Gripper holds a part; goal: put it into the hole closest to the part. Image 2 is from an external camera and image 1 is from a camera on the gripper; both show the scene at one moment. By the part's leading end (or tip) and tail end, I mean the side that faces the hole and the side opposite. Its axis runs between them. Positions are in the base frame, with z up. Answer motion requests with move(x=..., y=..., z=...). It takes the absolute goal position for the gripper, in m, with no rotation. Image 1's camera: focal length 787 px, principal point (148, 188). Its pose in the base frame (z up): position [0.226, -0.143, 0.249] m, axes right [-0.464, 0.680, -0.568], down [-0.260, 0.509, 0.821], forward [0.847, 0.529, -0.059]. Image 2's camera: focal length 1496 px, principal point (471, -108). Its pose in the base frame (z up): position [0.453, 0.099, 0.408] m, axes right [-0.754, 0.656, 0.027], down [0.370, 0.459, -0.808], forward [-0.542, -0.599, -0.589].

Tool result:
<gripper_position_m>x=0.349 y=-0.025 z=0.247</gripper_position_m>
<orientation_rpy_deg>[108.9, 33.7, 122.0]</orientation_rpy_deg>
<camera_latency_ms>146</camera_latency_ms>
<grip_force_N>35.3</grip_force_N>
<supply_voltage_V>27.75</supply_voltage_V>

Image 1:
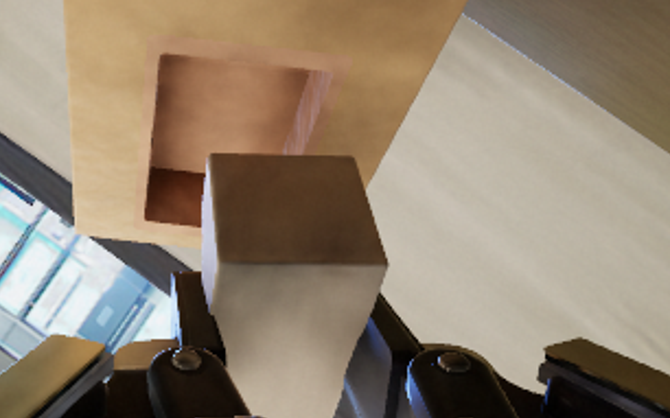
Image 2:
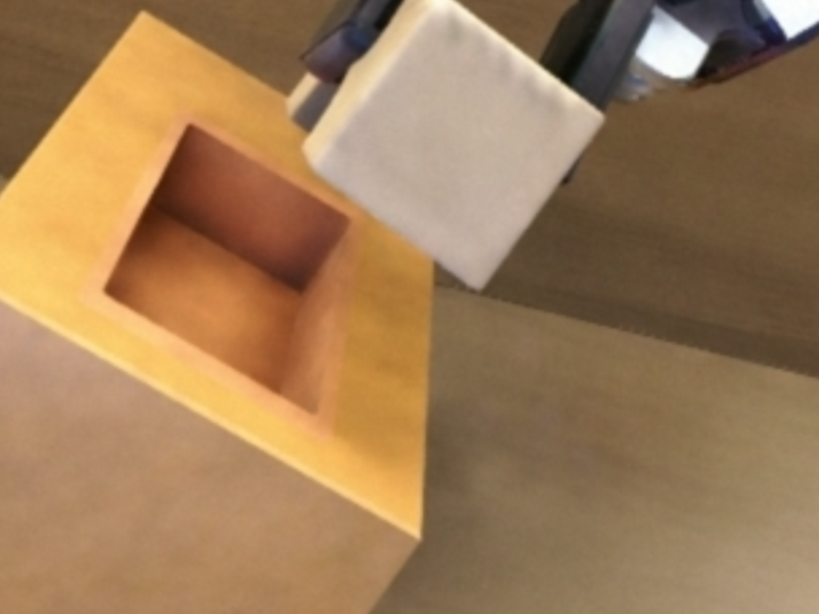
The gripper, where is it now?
x=0.349 y=-0.025 z=0.247
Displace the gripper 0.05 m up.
move(x=0.349, y=-0.025, z=0.297)
